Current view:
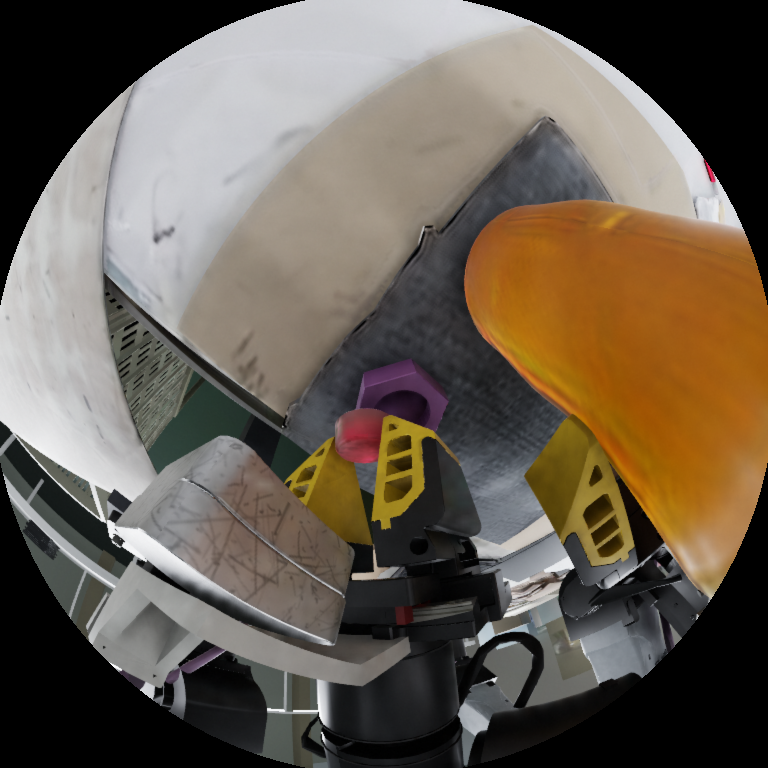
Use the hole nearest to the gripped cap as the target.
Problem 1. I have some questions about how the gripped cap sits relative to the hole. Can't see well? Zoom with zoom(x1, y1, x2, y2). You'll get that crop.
zoom(290, 300, 500, 510)
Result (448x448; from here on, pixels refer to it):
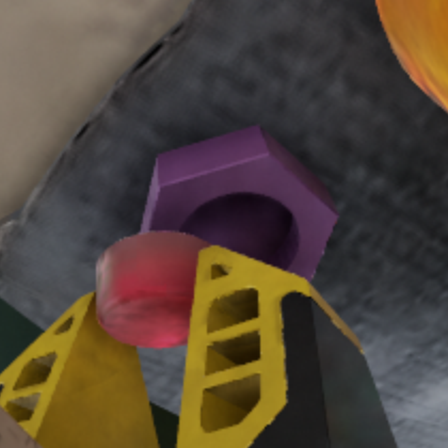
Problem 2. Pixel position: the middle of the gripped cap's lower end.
(159, 264)
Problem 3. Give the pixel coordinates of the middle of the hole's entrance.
(238, 245)
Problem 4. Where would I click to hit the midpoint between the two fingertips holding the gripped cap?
(161, 278)
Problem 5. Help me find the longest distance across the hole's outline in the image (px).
125
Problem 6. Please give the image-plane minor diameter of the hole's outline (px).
98
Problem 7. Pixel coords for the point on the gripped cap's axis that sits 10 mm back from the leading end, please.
(161, 298)
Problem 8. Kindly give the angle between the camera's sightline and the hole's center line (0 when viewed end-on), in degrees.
38
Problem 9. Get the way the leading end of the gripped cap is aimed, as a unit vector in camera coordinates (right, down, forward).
[-0.08, -0.76, 0.64]
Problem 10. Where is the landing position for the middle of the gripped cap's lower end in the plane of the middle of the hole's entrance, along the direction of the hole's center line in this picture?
(159, 246)
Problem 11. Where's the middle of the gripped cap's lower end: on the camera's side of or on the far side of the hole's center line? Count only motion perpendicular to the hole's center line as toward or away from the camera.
camera's side
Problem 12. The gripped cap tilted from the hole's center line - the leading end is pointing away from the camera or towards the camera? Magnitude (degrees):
20° towards
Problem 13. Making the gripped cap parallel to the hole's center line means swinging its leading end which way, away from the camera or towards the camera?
away
